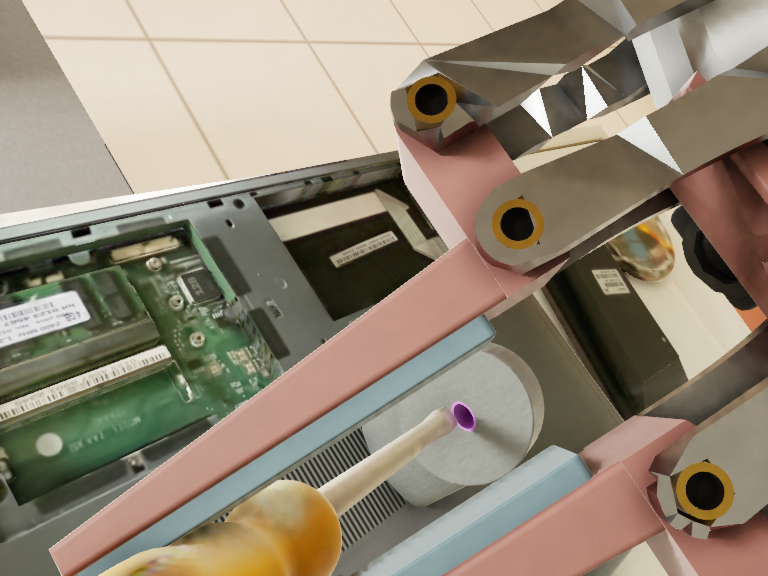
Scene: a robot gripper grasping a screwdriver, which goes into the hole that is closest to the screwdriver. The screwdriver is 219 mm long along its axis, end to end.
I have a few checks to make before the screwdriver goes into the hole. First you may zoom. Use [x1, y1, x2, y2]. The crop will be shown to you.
[400, 380, 500, 480]
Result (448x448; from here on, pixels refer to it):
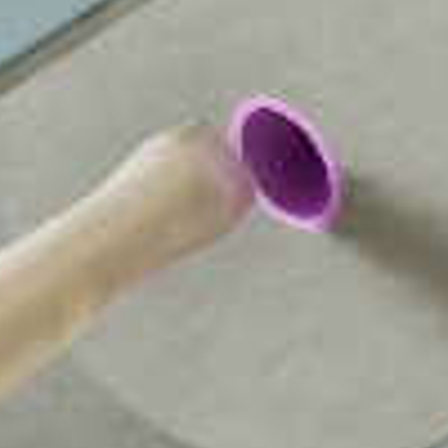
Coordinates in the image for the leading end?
[230, 158]
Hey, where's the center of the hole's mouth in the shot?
[284, 163]
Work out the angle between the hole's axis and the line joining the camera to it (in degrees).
18.3
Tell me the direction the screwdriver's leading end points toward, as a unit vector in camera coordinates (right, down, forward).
[0.29, 0.02, 0.96]
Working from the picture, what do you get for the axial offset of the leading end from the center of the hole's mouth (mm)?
3.9
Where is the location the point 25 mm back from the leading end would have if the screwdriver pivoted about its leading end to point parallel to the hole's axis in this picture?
[133, 224]
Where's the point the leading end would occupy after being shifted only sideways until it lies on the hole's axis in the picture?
[271, 172]
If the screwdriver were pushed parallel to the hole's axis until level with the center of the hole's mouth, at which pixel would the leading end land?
[243, 149]
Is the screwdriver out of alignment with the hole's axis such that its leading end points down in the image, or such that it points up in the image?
down
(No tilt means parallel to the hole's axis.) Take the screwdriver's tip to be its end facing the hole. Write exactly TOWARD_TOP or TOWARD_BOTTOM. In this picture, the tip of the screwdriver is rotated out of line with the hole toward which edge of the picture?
TOWARD_BOTTOM
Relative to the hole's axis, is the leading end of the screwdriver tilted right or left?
left
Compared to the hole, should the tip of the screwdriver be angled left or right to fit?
Right.
